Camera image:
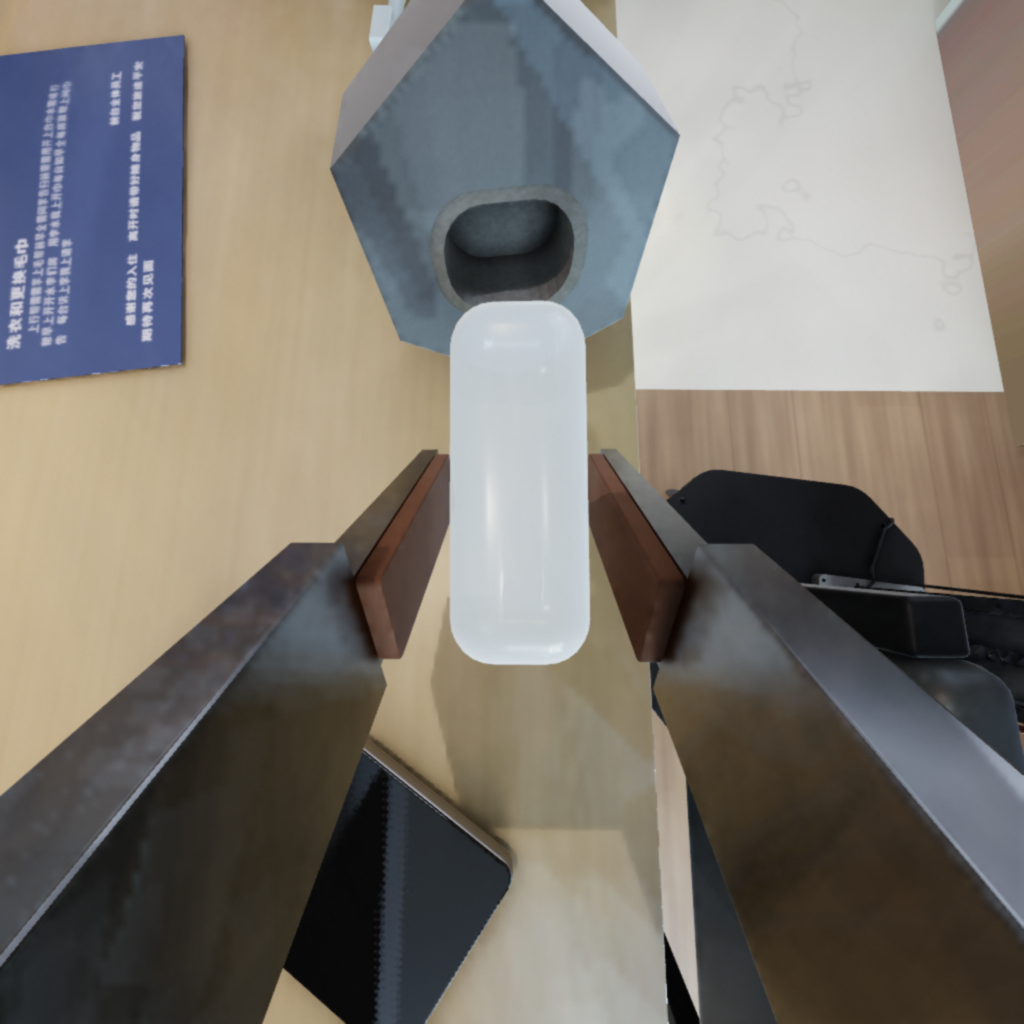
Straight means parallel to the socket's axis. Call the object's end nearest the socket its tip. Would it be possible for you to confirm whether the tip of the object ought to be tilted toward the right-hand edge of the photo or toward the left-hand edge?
It ought to be tilted toward the left-hand edge.
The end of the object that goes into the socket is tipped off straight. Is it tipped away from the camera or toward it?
toward
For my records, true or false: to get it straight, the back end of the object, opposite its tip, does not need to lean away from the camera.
True
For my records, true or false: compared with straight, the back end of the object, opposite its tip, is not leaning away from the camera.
False
